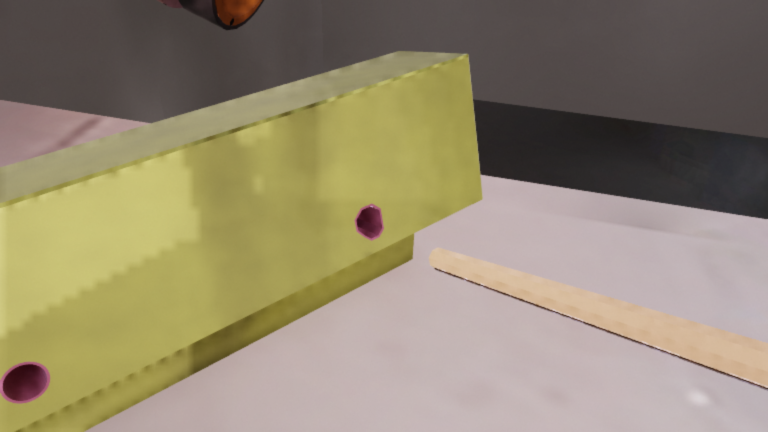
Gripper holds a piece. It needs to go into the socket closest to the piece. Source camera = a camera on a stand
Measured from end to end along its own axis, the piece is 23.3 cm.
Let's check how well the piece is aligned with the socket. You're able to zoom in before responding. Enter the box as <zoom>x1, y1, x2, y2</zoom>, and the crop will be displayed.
<zoom>330, 150, 540, 360</zoom>
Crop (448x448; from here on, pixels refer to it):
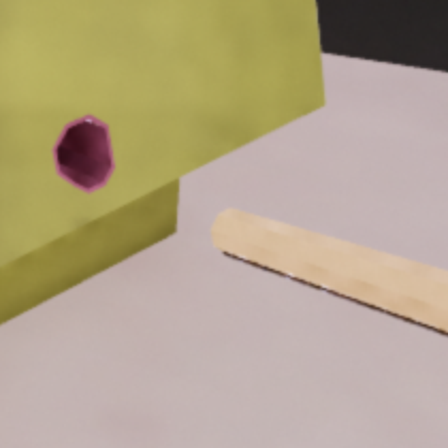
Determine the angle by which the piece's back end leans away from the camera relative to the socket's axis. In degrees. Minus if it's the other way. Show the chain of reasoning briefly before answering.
If it were straight, the piece would be seen about 46° from end-on
It's seen about 43° from end-on
Its back end leans 46 - 43 = 3° closer to the camera, so its leading end points farther from the camera
Answer: -3
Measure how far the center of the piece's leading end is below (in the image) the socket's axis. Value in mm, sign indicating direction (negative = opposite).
1.8
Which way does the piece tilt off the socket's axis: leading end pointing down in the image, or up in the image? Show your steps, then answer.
Leading end at (227, 234)
10 mm back along its center line: (295, 257)
If it were straight, that would be at (297, 263)
The difference has a component of 5.8 px up in the image
At about 10.4 px/mm, that's 5.8 / 10.4 = 0.6 mm
Its back end leans asin(0.6 / 10) = 3° that way, so its leading end points down in the image
Answer: Down
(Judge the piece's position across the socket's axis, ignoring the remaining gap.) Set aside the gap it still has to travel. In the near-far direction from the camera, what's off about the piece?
It's too far from the camera.
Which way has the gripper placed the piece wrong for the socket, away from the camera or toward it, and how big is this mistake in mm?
Away from the camera, 4.7 mm.
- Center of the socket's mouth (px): (84, 156)
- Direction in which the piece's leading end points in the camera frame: [-0.59, -0.16, 0.79]
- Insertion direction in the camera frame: [-0.61, -0.23, 0.76]
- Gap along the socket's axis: 20.4 mm
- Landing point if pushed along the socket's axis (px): (107, 183)
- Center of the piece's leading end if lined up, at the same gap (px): (204, 205)
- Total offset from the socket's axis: 5.0 mm
